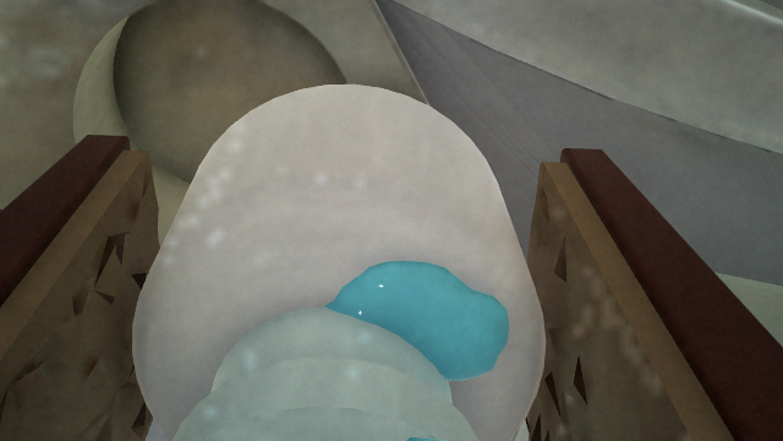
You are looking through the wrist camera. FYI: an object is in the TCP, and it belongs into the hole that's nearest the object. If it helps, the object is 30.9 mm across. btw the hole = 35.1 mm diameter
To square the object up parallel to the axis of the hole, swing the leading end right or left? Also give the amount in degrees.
left, 4 degrees
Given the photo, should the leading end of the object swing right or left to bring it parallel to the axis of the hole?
left
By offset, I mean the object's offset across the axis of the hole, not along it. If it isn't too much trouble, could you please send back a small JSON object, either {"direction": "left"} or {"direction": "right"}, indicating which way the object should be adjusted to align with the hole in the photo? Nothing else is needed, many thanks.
{"direction": "left"}
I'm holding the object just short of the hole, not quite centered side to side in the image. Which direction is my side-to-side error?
Rightward.
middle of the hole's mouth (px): (218, 135)
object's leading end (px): (346, 240)
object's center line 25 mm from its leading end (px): (338, 402)
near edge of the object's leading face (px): (367, 85)
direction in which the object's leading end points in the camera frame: [-0.03, -0.42, 0.91]
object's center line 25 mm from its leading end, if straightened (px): (362, 400)
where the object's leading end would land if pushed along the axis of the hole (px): (336, 142)
